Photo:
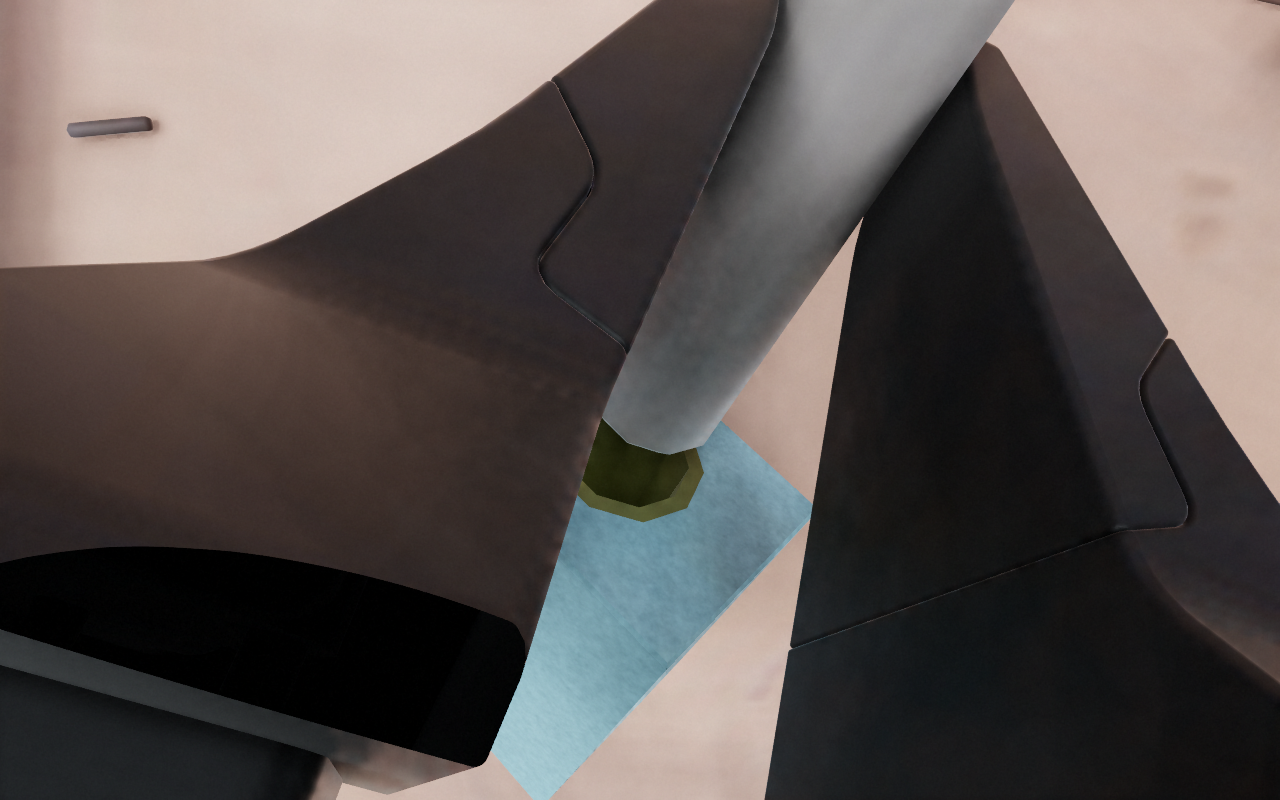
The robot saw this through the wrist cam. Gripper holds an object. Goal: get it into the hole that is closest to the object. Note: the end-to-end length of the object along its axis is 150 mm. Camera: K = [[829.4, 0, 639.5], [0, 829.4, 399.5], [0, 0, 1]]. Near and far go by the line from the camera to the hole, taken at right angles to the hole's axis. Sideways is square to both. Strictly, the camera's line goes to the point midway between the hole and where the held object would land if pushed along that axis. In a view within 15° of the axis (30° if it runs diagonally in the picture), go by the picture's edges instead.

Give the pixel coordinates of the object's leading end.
[646, 411]
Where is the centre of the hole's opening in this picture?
[624, 448]
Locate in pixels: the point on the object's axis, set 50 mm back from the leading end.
[860, 48]
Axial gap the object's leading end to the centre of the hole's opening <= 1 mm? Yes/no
no
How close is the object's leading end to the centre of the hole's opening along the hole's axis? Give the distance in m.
0.005 m
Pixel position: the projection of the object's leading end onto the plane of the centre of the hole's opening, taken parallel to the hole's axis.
[632, 435]
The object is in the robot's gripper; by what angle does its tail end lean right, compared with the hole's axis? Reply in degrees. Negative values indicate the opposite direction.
1
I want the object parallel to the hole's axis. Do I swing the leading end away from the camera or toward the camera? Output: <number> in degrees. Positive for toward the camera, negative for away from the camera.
1
